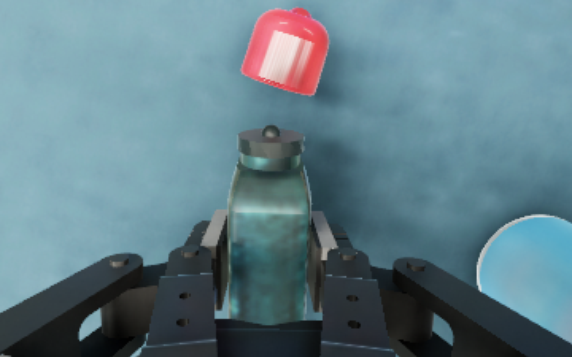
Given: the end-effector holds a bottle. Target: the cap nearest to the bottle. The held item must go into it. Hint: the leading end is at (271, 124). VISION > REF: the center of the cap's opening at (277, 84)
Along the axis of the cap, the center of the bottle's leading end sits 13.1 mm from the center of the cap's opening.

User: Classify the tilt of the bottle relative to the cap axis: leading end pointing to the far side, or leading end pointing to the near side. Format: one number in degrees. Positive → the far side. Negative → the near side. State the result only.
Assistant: -2
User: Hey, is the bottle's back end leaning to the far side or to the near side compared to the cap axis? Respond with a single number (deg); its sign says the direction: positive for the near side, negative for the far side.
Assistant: -2
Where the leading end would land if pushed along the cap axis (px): (282, 88)
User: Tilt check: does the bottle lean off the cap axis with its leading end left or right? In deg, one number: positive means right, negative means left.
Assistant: -16
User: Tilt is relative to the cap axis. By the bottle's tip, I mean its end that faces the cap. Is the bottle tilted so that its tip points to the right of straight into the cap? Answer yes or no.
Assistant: no
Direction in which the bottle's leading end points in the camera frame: [0.02, -0.96, -0.27]
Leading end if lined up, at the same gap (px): (266, 117)
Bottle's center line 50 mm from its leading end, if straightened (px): (232, 247)
